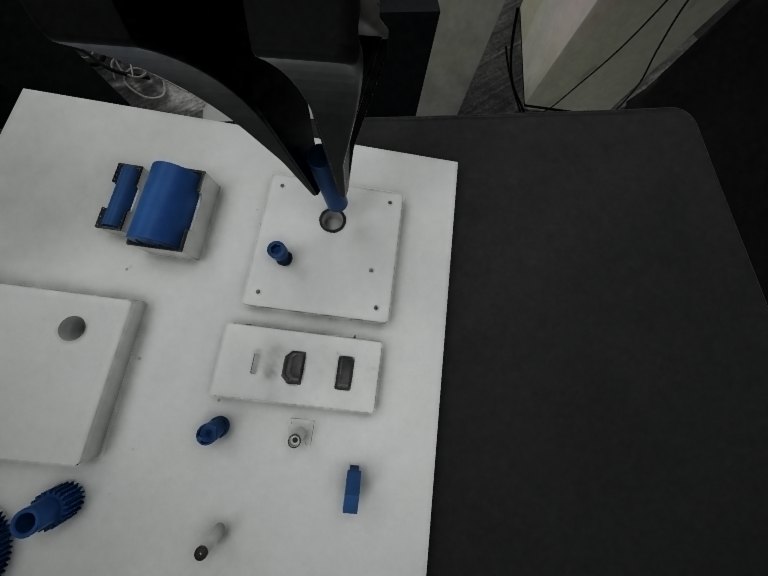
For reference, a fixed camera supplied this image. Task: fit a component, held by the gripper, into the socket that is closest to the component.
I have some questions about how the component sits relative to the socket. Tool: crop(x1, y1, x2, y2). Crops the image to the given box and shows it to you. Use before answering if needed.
crop(300, 140, 400, 240)
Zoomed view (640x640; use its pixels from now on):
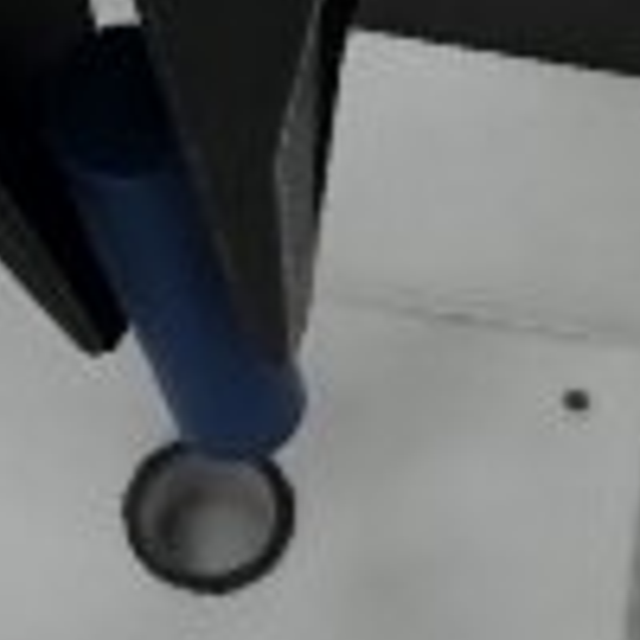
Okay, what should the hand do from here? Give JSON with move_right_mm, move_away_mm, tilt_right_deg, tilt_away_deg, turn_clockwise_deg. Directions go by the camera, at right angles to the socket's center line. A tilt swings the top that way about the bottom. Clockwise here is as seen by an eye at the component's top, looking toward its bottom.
{"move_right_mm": -6.6, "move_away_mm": -2.8, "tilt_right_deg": 4, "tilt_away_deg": -1, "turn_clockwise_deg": 0}
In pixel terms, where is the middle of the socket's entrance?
[209, 511]
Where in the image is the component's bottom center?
[239, 401]
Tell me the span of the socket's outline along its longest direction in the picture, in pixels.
135 px
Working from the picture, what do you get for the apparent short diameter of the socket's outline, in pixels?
124 px
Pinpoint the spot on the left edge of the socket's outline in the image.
[142, 525]
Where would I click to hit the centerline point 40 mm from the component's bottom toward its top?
[161, 178]
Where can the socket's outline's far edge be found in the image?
[194, 451]
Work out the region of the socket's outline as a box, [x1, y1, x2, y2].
[141, 451, 275, 574]
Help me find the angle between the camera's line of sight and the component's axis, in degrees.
31 degrees
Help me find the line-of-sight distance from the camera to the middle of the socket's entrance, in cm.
21.5 cm
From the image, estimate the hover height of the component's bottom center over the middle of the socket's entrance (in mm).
20 mm
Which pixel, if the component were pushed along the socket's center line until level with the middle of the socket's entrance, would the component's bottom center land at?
[255, 482]
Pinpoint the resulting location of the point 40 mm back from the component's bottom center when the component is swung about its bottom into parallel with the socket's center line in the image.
[193, 175]
